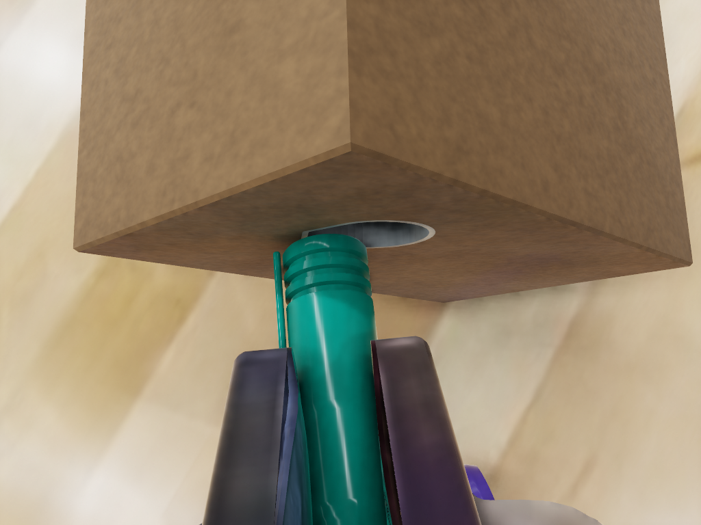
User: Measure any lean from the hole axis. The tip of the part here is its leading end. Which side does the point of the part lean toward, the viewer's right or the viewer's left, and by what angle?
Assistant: The viewer's left, 4.9°
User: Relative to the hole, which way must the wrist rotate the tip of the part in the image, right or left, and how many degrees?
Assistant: Right, 4.9 degrees
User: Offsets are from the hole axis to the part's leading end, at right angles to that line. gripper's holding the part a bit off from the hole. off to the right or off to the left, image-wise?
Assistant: to the left
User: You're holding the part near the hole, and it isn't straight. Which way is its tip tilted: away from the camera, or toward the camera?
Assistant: away
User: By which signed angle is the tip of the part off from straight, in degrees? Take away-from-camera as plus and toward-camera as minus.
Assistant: +12.8°
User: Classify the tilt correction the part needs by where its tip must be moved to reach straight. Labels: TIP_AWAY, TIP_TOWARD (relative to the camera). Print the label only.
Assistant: TIP_TOWARD
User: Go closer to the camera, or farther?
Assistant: Closer.
